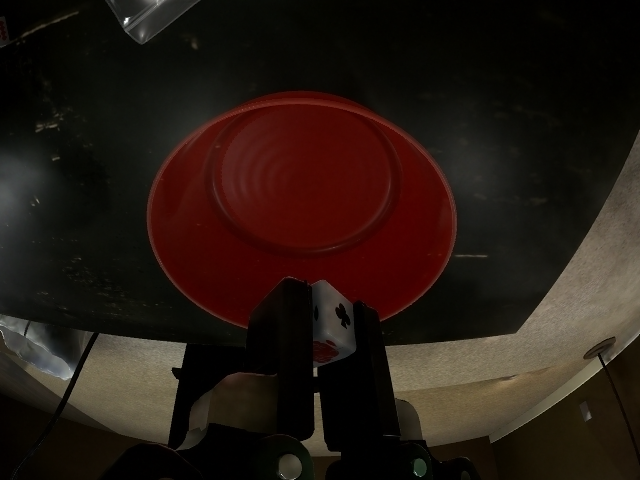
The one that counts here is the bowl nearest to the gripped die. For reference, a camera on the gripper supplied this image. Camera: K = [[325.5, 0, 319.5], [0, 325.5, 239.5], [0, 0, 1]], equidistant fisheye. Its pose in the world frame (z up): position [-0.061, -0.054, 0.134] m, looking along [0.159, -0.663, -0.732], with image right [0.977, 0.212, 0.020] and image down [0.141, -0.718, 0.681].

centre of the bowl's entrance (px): [300, 256]
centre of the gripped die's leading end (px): [316, 302]
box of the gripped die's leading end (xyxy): [276, 276, 356, 323]
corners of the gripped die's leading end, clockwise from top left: [276, 299], [323, 276], [356, 304], [311, 323]
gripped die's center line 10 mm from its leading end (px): [317, 332]
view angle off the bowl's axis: 46°
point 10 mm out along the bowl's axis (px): [299, 277]
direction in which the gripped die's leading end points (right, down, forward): [-0.03, -0.68, 0.73]
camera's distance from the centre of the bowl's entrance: 12.1 cm
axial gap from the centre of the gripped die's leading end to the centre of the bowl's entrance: 0.030 m
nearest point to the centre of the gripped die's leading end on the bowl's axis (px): [298, 326]
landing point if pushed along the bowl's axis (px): [315, 230]
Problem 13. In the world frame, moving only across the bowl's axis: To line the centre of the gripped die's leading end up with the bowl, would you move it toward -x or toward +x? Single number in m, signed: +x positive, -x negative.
-0.003
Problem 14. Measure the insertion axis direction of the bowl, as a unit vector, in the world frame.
[0.00, 0.00, -1.00]
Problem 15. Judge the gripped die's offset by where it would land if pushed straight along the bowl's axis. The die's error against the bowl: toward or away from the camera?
Toward
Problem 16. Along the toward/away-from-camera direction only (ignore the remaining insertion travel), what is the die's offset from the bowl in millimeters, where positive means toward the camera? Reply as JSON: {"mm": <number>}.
{"mm": 13}
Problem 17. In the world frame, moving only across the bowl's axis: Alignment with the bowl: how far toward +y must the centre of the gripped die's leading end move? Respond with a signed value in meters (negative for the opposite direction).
-0.014
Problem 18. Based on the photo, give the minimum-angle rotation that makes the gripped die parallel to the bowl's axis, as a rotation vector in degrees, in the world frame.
[0, -1, 0]
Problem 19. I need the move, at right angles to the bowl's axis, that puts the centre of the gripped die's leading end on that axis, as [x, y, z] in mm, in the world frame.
[-3.1, -13.9, 0.0]
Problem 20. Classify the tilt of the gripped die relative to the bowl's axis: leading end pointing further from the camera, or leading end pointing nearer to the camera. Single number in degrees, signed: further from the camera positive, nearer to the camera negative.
0
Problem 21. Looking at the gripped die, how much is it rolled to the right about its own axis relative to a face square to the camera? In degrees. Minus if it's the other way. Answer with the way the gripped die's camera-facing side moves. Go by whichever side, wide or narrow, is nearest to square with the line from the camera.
-36
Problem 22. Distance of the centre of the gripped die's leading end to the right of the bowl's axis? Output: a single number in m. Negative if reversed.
+0.006
